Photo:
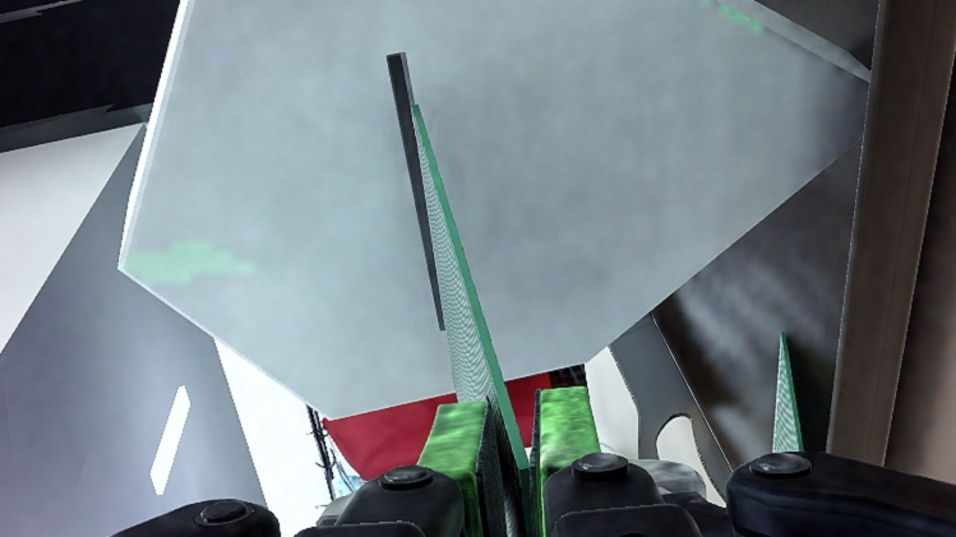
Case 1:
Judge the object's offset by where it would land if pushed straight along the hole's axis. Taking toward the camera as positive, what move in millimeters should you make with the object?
8.9 mm
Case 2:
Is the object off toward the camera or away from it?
away
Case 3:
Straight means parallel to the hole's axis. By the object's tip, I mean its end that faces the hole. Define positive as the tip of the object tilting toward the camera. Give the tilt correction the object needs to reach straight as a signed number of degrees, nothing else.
5.2
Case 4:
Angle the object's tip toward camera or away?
toward
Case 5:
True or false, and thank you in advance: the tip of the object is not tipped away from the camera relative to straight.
False
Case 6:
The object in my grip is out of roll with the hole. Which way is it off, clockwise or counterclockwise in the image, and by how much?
Clockwise, by 2.0°.
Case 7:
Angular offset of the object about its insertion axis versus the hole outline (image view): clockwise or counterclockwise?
clockwise
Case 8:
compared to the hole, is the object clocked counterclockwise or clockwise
clockwise
